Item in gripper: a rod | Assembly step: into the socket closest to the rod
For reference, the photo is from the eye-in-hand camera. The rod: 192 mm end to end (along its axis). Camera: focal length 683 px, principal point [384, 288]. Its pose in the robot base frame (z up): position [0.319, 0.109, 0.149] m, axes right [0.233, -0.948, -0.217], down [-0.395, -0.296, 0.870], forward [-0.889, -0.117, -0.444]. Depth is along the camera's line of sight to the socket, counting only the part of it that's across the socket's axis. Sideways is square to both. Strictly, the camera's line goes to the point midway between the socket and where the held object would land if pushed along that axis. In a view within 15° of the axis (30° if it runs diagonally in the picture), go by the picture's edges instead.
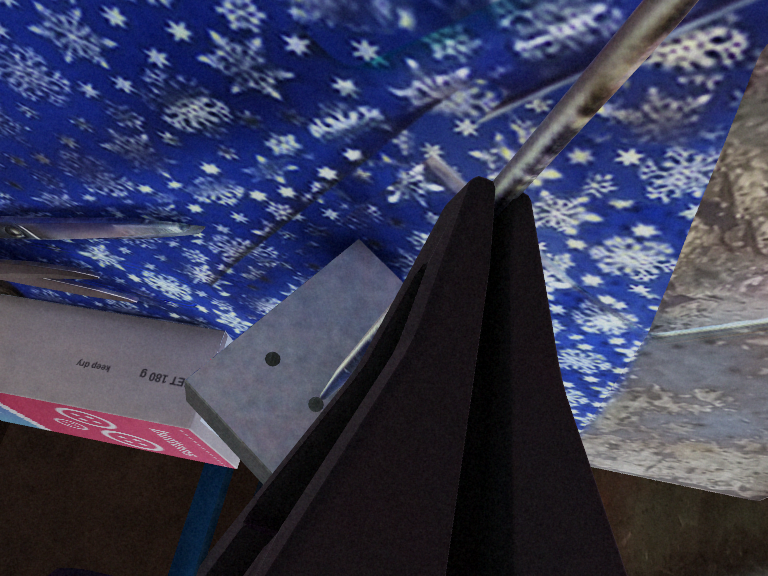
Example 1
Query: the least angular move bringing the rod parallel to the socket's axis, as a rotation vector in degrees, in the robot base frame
[0, 0, 3]
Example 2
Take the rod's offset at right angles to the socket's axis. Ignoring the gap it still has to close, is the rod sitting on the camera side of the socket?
No
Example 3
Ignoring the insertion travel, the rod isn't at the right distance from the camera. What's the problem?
It's too far from the camera.
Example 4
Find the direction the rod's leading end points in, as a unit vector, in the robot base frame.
[-1.00, 0.06, 0.00]
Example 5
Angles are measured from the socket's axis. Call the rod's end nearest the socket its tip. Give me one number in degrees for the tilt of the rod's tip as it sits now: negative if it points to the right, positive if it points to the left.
+3°
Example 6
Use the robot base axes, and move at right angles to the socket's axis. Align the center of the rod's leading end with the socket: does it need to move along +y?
Yes
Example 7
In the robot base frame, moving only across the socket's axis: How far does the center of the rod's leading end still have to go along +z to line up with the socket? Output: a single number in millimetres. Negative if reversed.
2
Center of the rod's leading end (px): [322, 397]
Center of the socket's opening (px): [315, 404]
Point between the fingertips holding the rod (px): [488, 196]
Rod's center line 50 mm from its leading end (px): [361, 353]
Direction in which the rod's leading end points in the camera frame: [-0.29, 0.38, 0.88]
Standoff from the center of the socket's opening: 2 mm
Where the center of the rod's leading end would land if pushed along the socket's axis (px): [321, 399]
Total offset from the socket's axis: 3 mm
